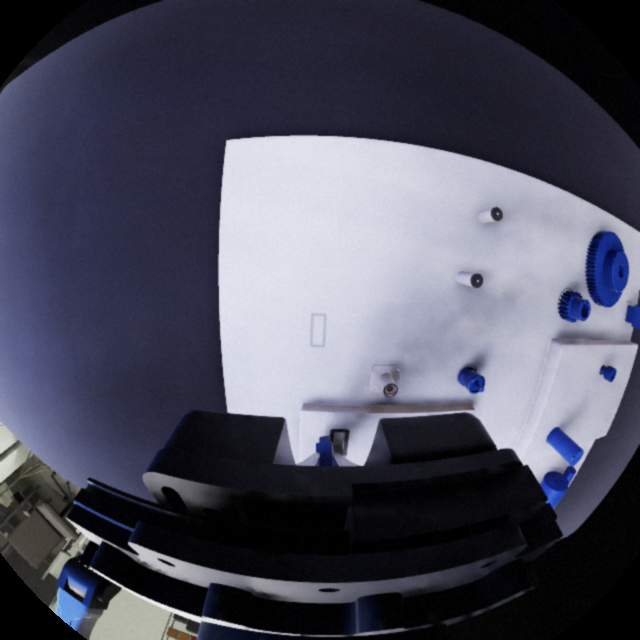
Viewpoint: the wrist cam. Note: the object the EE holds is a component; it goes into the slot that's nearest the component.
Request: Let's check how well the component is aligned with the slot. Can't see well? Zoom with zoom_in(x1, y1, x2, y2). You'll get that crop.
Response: zoom_in(270, 410, 370, 510)
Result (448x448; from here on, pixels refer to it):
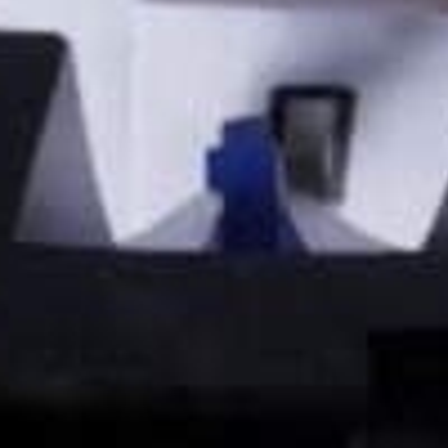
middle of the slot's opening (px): [307, 152]
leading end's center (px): [254, 170]
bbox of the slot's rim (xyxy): [276, 98, 339, 201]
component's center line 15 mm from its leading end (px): [252, 230]
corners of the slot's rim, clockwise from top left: [286, 98], [339, 100], [327, 201], [276, 199]
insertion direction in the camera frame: [0.03, -0.23, 0.97]
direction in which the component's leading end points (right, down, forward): [0.04, -0.10, 0.99]
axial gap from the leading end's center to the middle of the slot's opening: 5 mm
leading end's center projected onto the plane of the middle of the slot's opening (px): [254, 150]
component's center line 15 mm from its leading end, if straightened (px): [253, 241]
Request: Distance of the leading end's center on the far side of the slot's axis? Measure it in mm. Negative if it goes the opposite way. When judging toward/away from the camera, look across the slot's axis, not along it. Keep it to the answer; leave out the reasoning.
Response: -1
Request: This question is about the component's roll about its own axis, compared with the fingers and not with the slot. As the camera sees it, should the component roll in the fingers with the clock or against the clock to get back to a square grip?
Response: with the clock
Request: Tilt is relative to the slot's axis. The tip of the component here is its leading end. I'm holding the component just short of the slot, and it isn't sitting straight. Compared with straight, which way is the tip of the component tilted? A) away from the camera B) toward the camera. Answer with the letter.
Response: A
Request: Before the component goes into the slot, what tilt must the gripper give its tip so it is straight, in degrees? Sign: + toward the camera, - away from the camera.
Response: +8°
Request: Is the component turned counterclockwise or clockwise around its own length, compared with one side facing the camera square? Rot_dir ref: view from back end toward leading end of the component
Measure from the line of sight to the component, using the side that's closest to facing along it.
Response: counterclockwise
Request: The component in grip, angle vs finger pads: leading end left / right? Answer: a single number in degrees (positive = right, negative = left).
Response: 1
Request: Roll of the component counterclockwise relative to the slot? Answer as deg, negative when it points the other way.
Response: 12
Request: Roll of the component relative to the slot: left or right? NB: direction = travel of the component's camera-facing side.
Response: left
